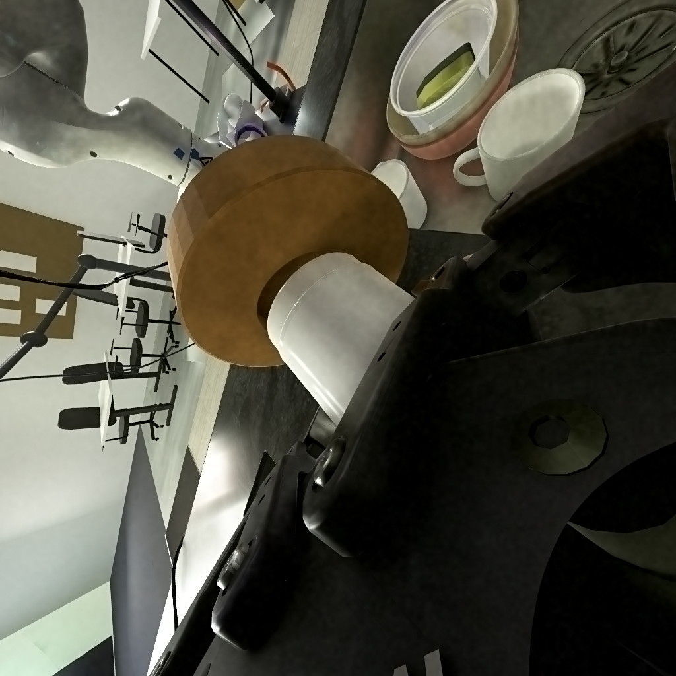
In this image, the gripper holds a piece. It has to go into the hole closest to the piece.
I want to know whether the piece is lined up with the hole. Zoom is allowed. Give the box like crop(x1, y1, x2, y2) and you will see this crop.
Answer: crop(170, 180, 420, 430)
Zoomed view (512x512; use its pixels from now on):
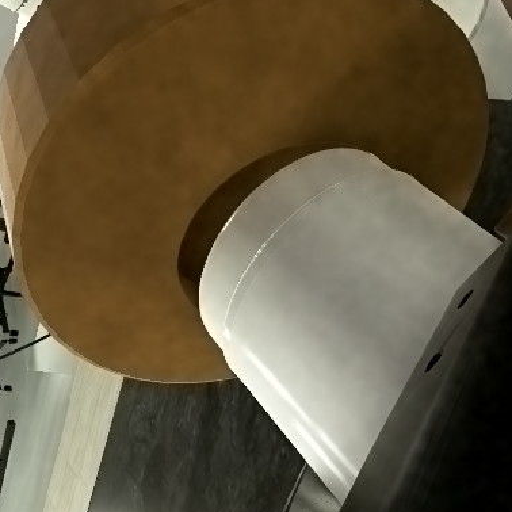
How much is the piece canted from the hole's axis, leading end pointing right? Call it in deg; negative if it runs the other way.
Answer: -11.9
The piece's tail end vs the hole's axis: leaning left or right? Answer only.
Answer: Right
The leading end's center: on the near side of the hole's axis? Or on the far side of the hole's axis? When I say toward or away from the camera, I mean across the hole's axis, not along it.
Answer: Near side
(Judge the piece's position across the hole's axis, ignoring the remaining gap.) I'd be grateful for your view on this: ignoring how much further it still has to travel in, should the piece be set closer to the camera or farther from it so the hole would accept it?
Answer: farther
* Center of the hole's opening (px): [295, 247]
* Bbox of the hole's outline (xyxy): [177, 140, 394, 323]
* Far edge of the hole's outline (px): [327, 297]
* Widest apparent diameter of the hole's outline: 237 px
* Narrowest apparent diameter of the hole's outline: 154 px
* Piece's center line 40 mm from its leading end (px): [397, 347]
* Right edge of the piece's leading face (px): [383, 180]
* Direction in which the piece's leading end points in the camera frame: [-0.65, -0.64, 0.40]
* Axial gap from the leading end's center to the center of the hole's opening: 7 mm
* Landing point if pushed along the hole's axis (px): [291, 240]
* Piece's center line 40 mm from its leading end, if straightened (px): [370, 365]
